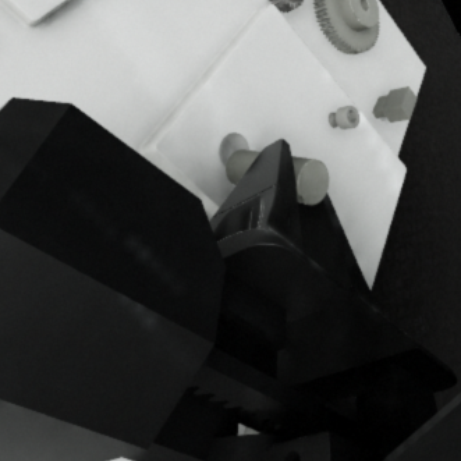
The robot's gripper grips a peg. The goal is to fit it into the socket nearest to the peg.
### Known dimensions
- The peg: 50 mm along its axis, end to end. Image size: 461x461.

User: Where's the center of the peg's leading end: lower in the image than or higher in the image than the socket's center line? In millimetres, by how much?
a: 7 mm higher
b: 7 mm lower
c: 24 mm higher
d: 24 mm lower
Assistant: b
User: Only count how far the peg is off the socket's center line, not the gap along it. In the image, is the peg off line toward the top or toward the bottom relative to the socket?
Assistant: Toward the bottom
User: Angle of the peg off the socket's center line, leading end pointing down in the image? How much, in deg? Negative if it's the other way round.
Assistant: -8.5
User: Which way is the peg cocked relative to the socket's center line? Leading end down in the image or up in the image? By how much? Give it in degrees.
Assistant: Up, 8.5°
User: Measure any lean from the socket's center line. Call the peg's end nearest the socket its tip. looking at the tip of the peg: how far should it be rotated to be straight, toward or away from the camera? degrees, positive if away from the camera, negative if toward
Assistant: -2.7°
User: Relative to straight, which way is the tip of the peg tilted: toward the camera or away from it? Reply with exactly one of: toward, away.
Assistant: away
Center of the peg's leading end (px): (240, 167)
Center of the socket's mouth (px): (235, 151)
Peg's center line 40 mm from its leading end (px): (297, 178)
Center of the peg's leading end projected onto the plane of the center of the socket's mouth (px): (236, 167)
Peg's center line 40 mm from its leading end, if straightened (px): (300, 162)
